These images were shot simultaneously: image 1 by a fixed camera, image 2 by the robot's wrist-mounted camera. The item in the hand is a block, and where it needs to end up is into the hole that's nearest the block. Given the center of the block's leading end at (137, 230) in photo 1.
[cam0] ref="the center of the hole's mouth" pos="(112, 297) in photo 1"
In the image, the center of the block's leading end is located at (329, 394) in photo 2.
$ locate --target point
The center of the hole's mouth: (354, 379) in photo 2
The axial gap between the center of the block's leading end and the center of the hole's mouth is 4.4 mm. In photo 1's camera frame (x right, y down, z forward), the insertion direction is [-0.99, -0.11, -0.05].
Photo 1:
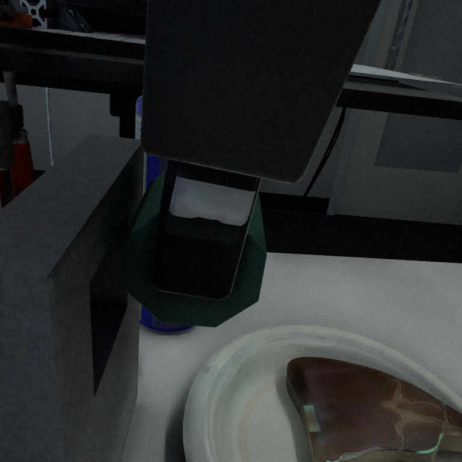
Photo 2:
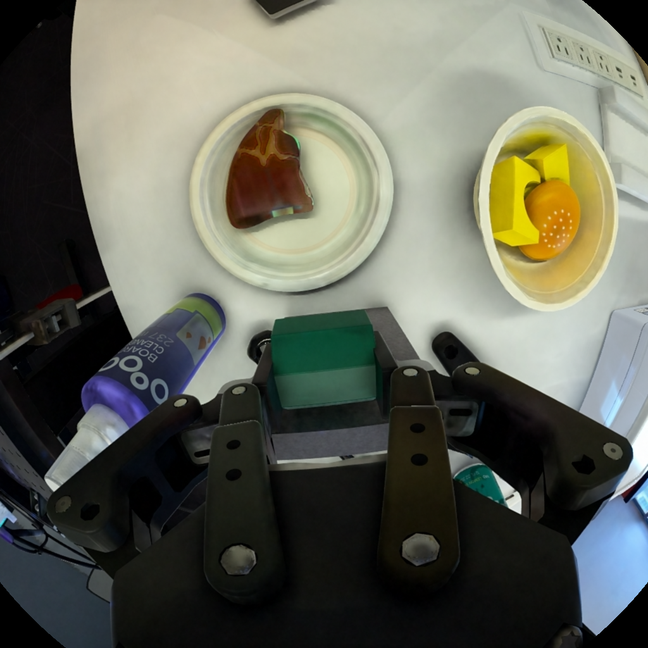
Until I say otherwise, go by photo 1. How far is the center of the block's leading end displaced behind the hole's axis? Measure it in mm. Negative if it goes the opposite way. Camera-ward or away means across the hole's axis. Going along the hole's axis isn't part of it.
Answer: 2
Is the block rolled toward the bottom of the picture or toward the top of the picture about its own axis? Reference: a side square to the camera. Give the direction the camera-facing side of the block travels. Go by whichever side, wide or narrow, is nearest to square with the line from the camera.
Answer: Down
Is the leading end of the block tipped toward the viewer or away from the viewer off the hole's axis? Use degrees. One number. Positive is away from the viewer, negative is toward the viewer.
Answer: 0
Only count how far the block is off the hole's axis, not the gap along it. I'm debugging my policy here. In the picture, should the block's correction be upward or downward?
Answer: Downward
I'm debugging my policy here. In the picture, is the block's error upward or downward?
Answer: Upward
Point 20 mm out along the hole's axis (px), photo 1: (179, 304)
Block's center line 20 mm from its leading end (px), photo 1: (201, 236)
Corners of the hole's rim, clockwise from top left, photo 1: (128, 210), (127, 306), (94, 398), (89, 283)
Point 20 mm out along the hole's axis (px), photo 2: (352, 346)
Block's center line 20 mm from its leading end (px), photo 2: (325, 359)
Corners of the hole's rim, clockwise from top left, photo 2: (315, 363), (383, 356), (400, 397), (316, 407)
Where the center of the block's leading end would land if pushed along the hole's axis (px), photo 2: (330, 401)
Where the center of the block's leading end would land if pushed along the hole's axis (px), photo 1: (123, 228)
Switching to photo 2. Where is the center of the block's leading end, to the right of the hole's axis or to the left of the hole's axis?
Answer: Left
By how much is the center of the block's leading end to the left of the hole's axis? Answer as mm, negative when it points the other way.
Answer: 13
